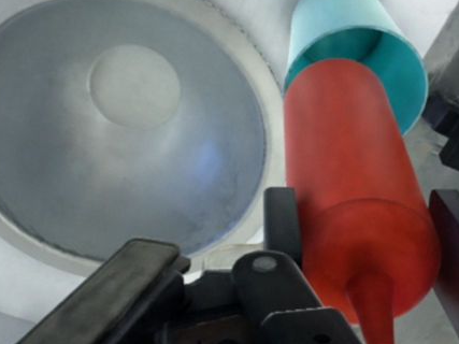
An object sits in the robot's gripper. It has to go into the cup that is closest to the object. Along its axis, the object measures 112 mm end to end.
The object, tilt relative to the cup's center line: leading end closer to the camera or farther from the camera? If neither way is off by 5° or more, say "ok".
ok
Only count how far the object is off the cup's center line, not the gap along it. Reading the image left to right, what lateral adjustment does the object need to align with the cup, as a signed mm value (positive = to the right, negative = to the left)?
+7.6 mm
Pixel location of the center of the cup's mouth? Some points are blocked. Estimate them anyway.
[355, 94]
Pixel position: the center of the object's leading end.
[334, 104]
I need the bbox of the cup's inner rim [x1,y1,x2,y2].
[286, 28, 425, 154]
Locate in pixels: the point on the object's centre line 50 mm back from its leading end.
[349, 184]
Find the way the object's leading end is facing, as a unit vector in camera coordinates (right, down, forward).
[0.03, -0.52, 0.85]
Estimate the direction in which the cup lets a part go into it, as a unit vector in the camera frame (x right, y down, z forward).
[0.02, -0.53, 0.85]
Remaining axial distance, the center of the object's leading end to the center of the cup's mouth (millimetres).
5.3 mm
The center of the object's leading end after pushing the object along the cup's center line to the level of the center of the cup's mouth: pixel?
[333, 97]
